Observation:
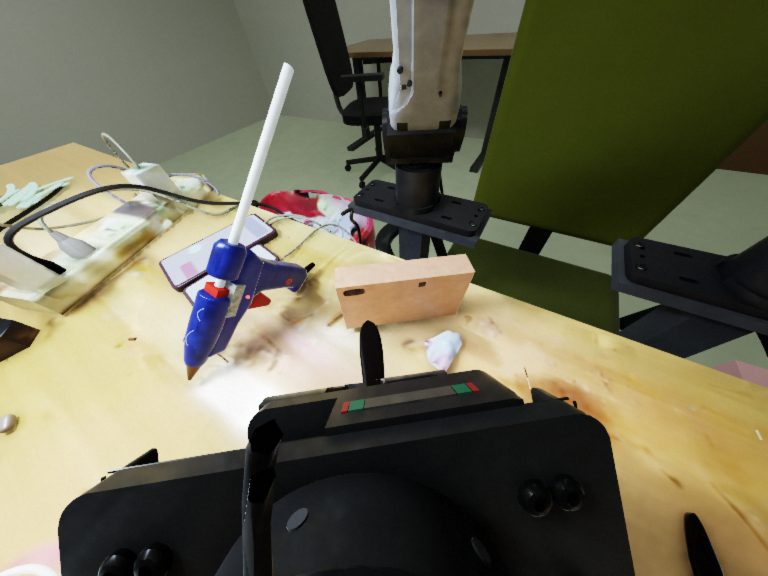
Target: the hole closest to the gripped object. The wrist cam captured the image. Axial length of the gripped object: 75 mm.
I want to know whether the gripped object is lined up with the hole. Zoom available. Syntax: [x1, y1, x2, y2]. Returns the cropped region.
[290, 260, 440, 410]
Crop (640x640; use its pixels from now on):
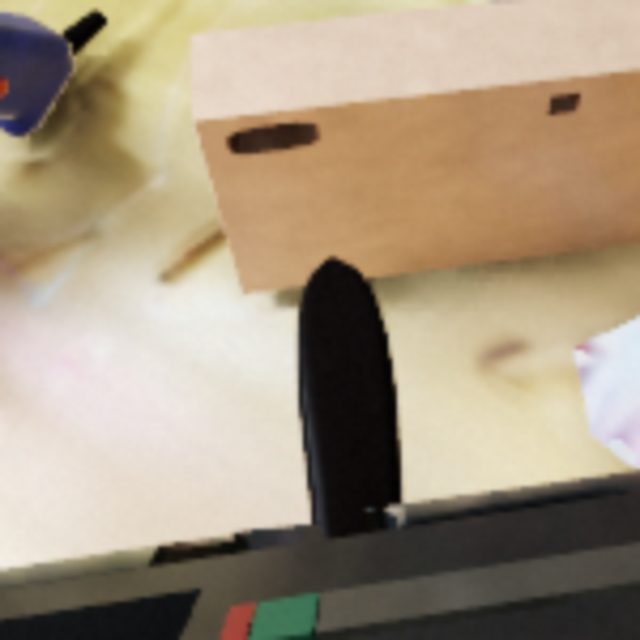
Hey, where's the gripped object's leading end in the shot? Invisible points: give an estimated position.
[333, 263]
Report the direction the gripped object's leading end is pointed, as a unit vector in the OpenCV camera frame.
[-0.12, -0.80, 0.59]
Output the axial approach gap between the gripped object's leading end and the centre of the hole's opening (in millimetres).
30.7 mm
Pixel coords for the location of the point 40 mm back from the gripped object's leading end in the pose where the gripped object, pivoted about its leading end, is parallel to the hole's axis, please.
[360, 494]
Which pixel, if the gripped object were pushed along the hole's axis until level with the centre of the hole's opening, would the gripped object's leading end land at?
[318, 127]
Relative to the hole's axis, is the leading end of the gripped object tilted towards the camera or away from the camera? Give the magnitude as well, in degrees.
Towards, 2°
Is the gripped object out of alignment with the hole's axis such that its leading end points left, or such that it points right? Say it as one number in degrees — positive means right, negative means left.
1
